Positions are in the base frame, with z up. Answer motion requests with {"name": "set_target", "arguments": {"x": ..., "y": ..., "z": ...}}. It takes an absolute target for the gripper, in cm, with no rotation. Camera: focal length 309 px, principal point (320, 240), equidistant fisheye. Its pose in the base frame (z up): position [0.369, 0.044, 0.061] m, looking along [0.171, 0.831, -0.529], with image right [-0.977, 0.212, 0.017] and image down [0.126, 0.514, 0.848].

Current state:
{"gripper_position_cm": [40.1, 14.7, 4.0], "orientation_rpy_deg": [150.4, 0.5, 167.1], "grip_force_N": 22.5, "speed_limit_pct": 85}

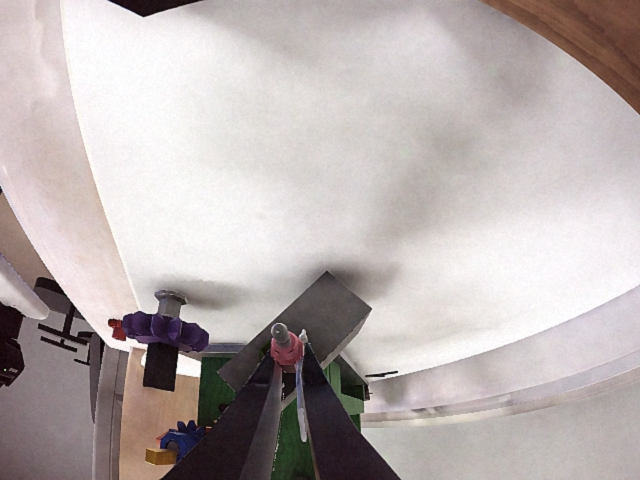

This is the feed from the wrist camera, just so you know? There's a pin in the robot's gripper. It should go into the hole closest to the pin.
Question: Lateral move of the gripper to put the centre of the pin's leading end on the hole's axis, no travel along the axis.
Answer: {"name": "set_target", "arguments": {"x": 40.8, "y": 14.5, "z": 3.7}}
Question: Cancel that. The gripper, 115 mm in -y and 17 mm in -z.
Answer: {"name": "set_target", "arguments": {"x": 40.1, "y": 3.2, "z": 2.3}}
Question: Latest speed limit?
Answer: 85%
